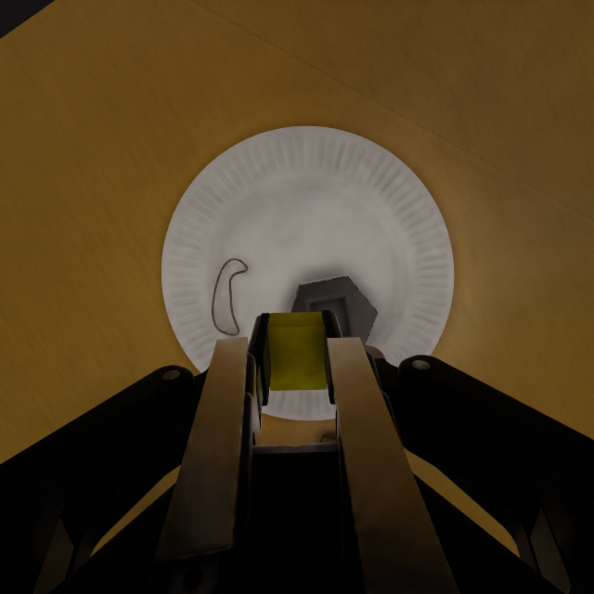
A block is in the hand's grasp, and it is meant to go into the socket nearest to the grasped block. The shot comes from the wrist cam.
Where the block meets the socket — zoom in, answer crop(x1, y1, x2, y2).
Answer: crop(210, 270, 390, 450)
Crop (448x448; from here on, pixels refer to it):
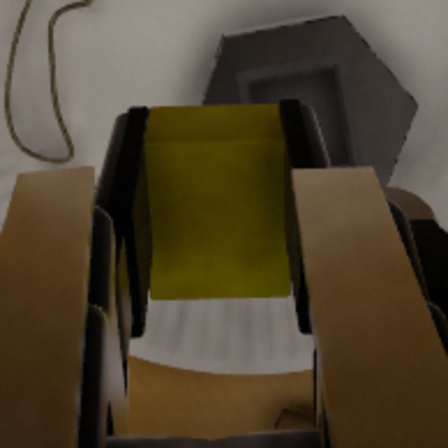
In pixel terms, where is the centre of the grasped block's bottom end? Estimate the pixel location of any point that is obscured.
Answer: (217, 178)
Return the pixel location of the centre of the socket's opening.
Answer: (301, 127)
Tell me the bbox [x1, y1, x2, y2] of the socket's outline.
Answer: [246, 64, 356, 188]
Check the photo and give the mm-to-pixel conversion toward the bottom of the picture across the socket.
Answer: 3.1
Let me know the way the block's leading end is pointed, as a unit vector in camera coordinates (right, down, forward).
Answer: [-0.01, -0.33, 0.94]
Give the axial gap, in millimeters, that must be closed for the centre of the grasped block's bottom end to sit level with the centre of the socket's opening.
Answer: Can't tell exactly when looking along the axis: roughly 74 to 97 mm. A look from the side would help.
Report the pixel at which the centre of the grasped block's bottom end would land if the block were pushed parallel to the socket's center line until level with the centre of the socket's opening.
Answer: (215, 107)
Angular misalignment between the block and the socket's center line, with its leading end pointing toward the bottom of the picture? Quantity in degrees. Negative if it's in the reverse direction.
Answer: -12
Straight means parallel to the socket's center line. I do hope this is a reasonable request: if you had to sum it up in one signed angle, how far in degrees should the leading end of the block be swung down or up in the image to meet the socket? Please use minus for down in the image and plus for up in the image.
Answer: -12°
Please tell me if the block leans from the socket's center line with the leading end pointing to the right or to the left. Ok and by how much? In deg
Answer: 0°
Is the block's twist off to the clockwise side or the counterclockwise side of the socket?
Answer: clockwise
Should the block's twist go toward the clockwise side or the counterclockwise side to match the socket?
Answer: counterclockwise
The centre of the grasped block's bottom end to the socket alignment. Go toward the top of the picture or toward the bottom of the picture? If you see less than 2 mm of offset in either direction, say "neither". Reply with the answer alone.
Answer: down
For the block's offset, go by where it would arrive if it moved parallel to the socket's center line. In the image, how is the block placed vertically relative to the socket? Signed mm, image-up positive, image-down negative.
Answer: +6.2 mm
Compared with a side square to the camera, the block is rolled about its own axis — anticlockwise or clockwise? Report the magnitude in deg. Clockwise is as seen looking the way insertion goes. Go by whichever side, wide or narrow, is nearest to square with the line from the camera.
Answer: 0°
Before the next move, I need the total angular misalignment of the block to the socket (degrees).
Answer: 12°
